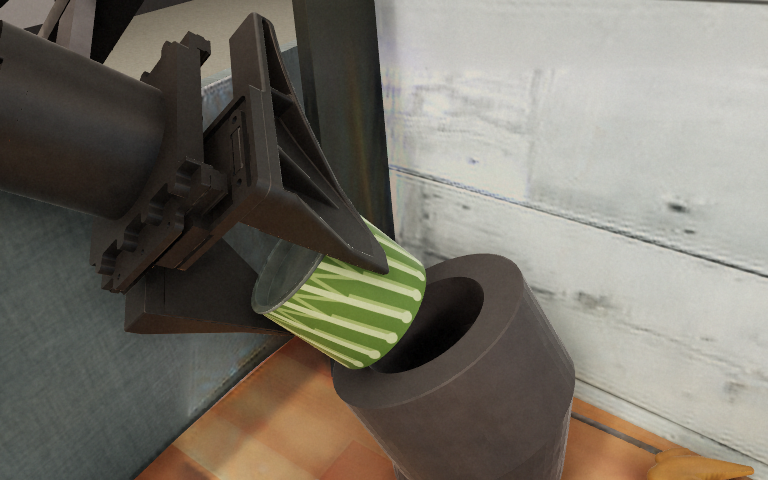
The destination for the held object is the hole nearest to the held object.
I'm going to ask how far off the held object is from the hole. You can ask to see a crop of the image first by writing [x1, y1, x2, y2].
[240, 170, 550, 480]
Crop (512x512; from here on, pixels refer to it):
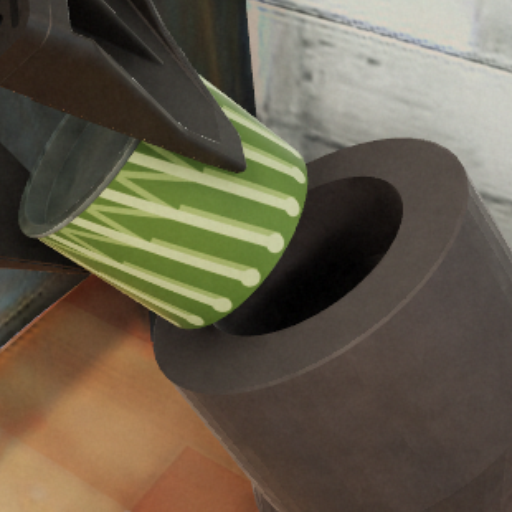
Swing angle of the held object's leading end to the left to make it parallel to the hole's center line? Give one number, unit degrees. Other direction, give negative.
+17
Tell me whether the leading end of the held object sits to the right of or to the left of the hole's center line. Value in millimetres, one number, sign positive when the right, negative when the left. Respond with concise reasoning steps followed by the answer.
Leading end at (232, 234), hole at (301, 251)
Gap along the axis ≈ 14.0 mm
Pushed straight in, it lands at (256, 266)
Its miss has a component of 45.8 px to the left
Scale that way ≈ 3.21 px/mm
Offset = 45.8 / 3.21 = 14.3 mm
Answer: -14.3
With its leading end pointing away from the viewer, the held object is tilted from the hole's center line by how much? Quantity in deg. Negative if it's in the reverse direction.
+4
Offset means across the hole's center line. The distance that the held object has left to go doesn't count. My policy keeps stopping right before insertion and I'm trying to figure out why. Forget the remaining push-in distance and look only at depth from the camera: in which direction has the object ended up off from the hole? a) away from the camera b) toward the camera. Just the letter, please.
a
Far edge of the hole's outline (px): (270, 212)
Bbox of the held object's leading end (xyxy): [163, 146, 308, 329]
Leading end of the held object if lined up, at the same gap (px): (277, 217)
